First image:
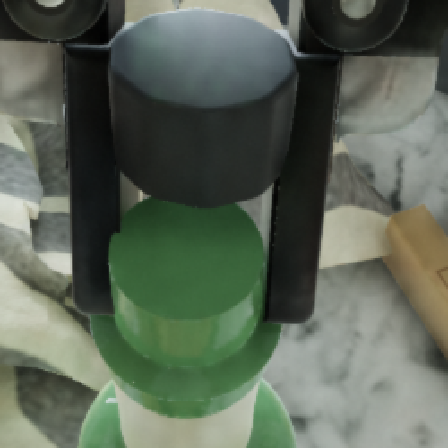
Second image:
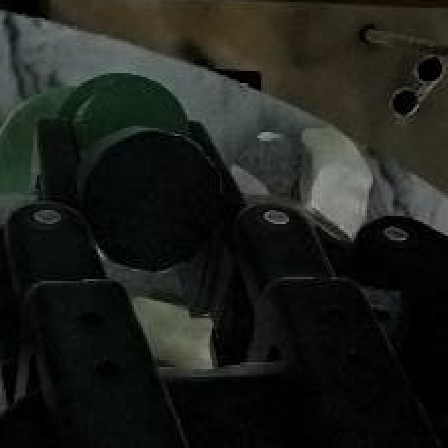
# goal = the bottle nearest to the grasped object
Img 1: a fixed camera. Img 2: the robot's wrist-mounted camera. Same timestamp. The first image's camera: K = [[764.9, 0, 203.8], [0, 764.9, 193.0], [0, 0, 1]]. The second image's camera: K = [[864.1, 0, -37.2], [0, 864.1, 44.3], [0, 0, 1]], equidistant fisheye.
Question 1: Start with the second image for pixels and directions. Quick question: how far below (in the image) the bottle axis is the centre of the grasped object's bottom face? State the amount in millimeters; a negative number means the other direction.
11.3

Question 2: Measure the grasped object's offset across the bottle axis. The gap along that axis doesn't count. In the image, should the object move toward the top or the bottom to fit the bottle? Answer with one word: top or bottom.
top

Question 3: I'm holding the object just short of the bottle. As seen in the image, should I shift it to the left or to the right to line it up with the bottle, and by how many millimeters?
To the right, 1.5 mm

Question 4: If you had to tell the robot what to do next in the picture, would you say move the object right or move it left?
I'd say move it right.

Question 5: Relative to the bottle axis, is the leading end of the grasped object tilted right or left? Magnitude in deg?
1 degree right

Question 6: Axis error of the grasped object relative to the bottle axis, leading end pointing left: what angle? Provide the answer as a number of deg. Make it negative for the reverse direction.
-1

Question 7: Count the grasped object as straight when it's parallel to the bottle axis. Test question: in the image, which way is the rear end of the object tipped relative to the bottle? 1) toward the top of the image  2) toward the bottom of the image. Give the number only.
2

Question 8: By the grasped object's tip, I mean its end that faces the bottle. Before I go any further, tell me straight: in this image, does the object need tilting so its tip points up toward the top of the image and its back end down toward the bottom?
No
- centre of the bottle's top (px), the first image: (186, 249)
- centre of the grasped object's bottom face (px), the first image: (200, 150)
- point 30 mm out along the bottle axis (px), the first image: (186, 83)
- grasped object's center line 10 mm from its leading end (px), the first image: (203, 87)
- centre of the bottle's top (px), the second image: (136, 132)
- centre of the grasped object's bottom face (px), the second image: (136, 193)
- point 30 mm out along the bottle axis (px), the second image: (175, 104)
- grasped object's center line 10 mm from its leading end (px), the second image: (147, 200)
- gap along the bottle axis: 6.3 mm
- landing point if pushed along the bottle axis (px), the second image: (129, 195)
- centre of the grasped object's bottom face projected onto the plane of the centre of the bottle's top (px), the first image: (199, 180)
